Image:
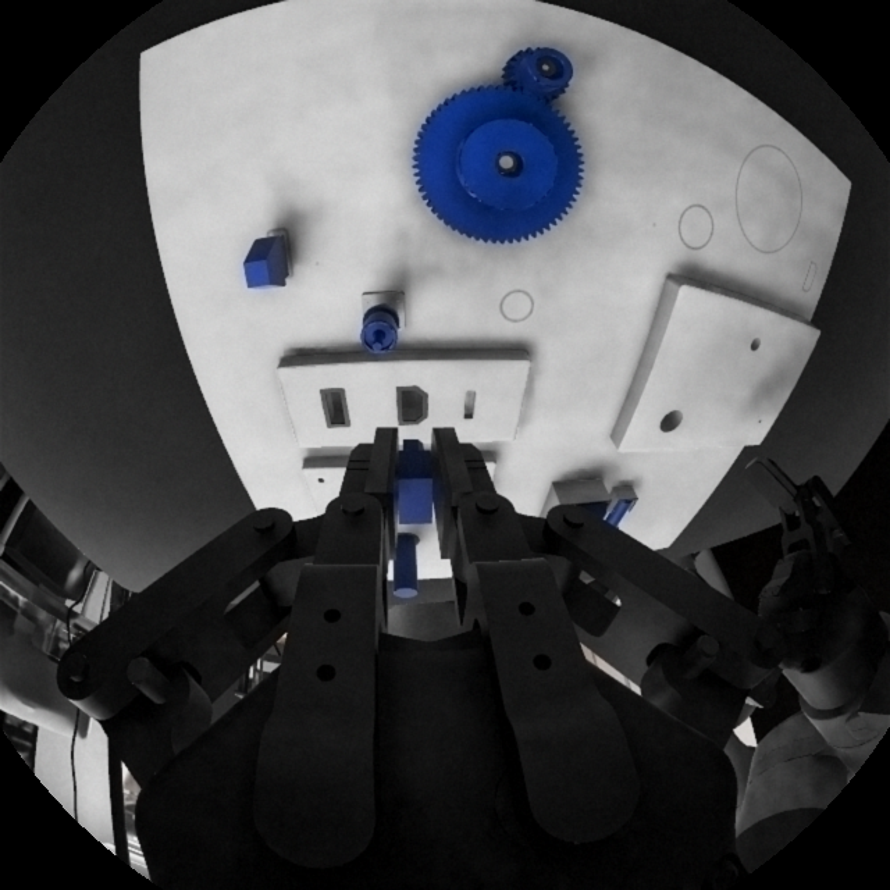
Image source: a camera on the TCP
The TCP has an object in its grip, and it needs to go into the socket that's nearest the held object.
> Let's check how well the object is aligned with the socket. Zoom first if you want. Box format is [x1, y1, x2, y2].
[270, 350, 500, 580]
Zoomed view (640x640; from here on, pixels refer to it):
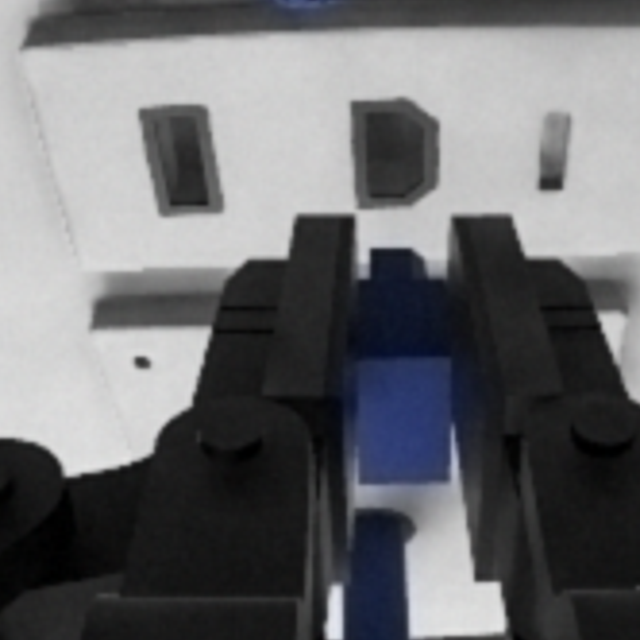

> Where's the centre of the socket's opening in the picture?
(396, 156)

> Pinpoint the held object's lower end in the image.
(396, 296)

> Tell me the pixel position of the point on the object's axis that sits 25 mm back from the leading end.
(403, 420)

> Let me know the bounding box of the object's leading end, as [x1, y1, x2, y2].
[368, 247, 425, 343]

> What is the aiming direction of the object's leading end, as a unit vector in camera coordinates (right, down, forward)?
[-0.10, -0.57, 0.81]

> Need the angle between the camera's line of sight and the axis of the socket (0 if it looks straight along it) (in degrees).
36.9°

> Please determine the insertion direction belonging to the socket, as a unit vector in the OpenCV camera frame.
[-0.09, -0.68, 0.73]

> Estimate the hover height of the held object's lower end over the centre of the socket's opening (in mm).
37.5 mm

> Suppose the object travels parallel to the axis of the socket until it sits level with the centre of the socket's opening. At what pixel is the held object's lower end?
(392, 138)

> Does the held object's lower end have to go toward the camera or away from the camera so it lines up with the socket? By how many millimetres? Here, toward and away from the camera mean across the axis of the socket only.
Away, 3.8 mm

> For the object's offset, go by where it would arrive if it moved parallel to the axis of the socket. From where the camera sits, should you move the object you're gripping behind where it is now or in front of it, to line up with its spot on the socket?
Behind

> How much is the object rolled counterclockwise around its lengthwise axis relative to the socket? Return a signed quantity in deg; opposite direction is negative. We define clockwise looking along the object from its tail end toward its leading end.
-1.6

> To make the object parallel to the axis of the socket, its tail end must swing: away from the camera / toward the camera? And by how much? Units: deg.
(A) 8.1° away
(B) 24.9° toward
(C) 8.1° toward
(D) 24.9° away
A

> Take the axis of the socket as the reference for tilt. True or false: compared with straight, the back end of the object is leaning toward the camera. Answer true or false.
true

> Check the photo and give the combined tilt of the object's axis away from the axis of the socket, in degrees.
8.1°
